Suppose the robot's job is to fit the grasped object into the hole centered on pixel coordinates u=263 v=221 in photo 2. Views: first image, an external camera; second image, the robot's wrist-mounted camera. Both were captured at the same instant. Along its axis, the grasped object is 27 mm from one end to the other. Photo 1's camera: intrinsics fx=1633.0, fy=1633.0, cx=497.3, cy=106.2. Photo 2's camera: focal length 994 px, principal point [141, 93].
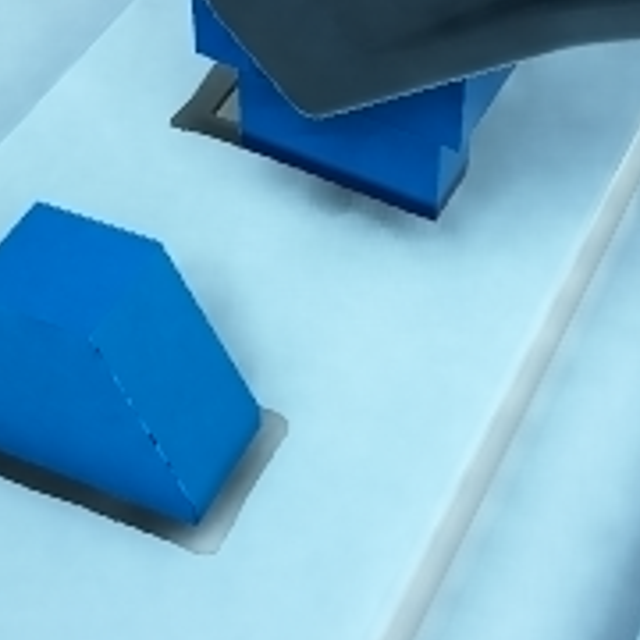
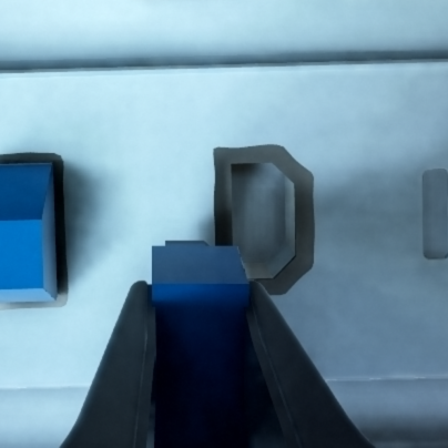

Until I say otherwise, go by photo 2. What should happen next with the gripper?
Swing the grasped object's tail end 4 degrees up in the image, pivoting on its leading end. Move the grasped object 11.7 mm right and 9.3 mm up in the image. Then guide it straight in.

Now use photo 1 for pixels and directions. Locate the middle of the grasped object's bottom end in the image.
[359, 151]

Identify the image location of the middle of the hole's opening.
[330, 106]

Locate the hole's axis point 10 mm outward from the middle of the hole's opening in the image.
[324, 17]

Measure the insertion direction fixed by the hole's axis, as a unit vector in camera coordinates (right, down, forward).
[-0.02, 0.74, 0.67]

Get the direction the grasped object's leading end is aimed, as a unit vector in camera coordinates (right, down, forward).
[-0.08, 0.71, 0.70]

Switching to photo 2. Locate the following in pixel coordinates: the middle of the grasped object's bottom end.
[191, 294]

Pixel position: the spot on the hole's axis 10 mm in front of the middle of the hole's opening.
[272, 234]

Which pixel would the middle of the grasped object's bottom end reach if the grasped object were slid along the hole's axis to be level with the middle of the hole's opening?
[188, 280]

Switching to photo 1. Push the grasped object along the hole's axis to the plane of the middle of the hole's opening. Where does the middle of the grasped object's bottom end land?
[363, 228]

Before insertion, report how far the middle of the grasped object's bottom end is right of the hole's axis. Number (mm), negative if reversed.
2.1

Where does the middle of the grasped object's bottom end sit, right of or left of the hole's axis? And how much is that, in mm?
right, 2.1 mm

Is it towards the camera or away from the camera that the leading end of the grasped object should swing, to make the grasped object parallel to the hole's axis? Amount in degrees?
towards, 3 degrees
